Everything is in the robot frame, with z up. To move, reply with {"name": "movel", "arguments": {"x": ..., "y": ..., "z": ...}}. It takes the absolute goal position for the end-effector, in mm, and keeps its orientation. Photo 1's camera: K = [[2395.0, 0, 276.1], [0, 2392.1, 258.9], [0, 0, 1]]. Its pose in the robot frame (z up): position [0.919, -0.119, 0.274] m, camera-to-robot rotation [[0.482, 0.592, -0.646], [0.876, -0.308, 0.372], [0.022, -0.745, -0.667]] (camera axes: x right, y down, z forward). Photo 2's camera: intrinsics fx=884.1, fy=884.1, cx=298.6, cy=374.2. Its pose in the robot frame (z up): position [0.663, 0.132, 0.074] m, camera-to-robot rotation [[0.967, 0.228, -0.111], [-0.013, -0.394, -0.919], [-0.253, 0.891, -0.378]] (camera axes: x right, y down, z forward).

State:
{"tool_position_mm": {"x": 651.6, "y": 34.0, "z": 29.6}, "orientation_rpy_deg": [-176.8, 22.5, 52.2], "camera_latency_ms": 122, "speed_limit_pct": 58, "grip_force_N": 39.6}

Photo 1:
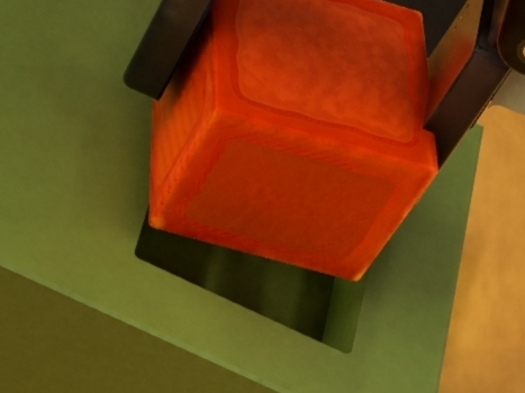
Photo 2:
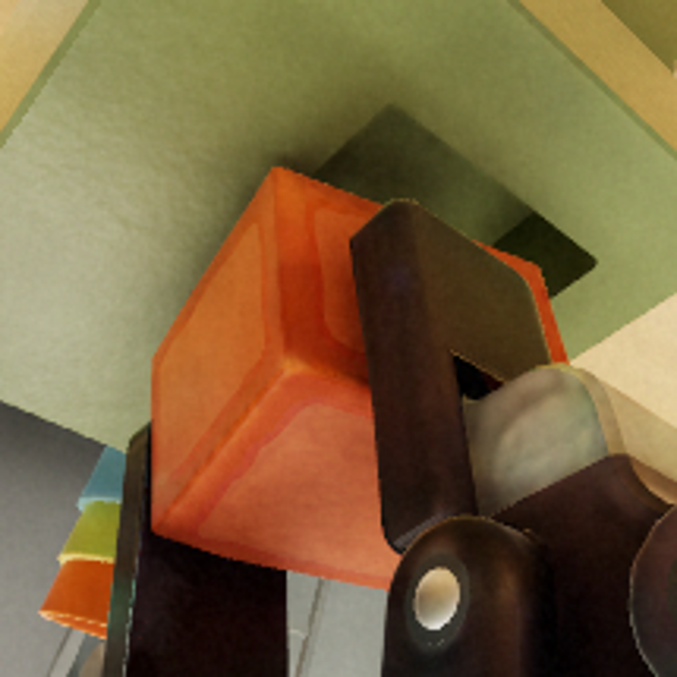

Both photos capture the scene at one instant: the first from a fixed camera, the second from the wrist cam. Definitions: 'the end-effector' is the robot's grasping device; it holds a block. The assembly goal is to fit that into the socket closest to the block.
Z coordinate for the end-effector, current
29.6

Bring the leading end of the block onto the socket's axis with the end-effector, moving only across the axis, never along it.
{"name": "movel", "arguments": {"x": 658.9, "y": 34.4, "z": 27.3}}
